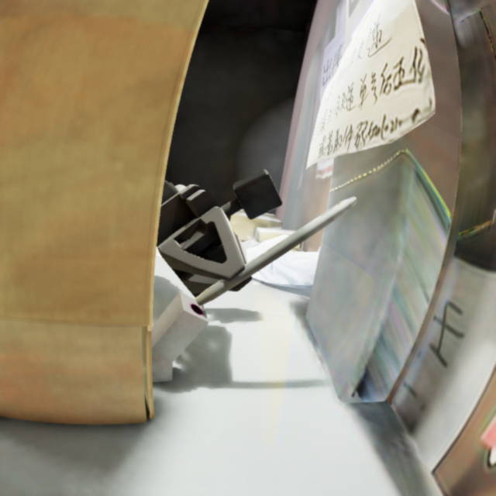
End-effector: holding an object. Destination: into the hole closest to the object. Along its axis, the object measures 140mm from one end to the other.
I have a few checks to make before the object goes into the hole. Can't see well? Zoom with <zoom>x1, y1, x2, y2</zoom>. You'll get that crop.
<zoom>170, 240, 270, 340</zoom>
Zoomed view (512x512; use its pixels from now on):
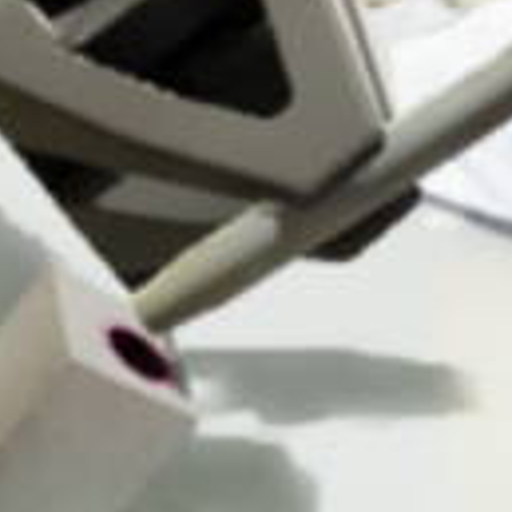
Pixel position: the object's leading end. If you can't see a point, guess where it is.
(143, 317)
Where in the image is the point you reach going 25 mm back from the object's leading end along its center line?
(297, 219)
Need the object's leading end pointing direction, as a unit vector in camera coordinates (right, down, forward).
[-0.84, 0.54, -0.08]
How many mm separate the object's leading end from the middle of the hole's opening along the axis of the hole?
4.1 mm
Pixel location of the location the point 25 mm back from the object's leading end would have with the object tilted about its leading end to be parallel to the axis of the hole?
(256, 183)
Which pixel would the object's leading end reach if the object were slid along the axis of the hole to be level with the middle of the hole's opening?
(125, 337)
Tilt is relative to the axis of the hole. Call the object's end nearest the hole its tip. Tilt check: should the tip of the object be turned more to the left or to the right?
right
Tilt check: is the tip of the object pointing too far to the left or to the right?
left
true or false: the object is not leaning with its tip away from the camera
true
